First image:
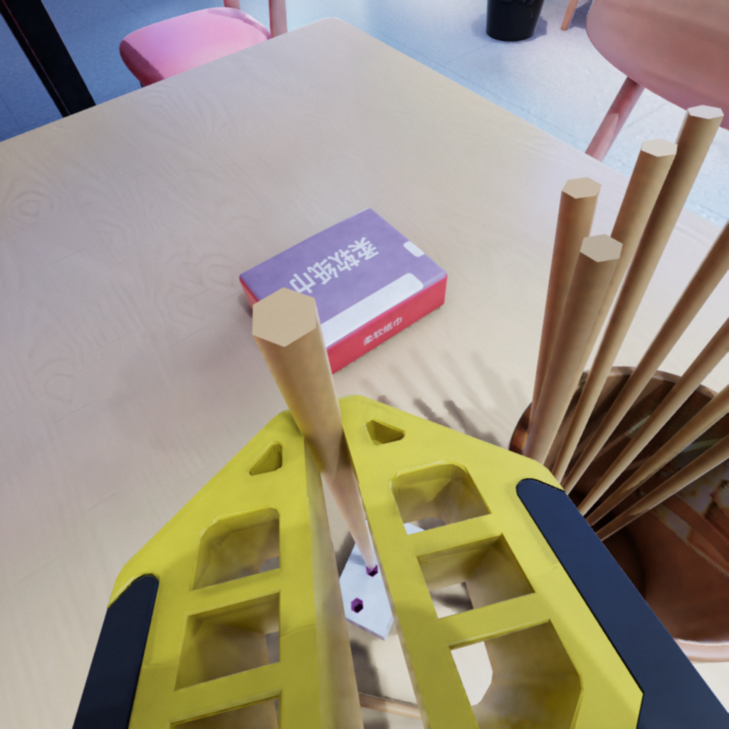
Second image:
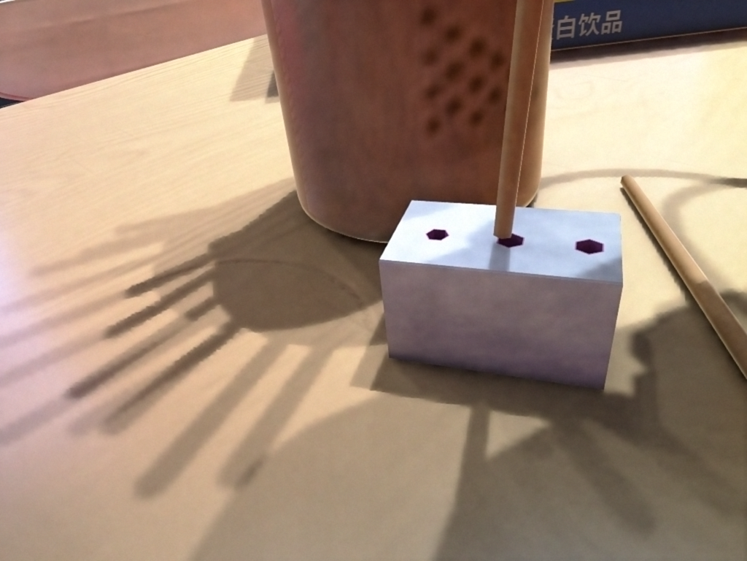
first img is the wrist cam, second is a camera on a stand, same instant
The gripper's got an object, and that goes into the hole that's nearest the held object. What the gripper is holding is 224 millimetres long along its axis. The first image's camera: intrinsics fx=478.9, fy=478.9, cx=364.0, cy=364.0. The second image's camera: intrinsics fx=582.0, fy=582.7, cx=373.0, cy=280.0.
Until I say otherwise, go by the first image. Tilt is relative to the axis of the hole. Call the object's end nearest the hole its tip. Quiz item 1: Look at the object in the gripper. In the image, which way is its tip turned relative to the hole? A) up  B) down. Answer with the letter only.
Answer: A
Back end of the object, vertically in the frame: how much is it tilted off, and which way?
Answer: 4°, down
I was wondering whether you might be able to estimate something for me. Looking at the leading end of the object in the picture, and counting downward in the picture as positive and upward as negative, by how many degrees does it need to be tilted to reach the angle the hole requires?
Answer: +4°
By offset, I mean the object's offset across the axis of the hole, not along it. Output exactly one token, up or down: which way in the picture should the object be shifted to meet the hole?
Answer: down
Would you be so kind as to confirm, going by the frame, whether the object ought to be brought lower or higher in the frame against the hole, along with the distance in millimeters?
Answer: Lower, 2.1 mm
